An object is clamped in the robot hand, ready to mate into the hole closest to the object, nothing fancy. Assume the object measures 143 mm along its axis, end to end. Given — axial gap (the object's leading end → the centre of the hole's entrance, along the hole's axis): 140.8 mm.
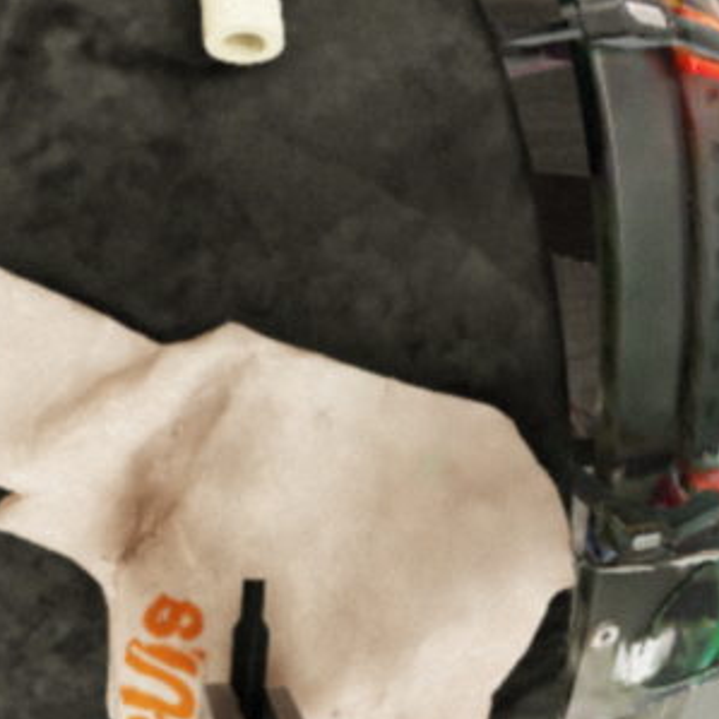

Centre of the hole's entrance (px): x=244, y=44
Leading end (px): x=254, y=578
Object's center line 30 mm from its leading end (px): x=246, y=691
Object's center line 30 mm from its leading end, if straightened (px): x=248, y=689

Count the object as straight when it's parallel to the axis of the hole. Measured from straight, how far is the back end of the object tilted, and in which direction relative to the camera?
3°, toward the camera

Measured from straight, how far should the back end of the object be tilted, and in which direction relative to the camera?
3°, away from the camera

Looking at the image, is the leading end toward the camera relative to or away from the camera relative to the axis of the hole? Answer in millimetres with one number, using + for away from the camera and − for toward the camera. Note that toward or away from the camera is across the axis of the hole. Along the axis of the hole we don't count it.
6

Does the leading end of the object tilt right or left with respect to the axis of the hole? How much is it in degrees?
Right, 1°
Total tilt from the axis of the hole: 3°
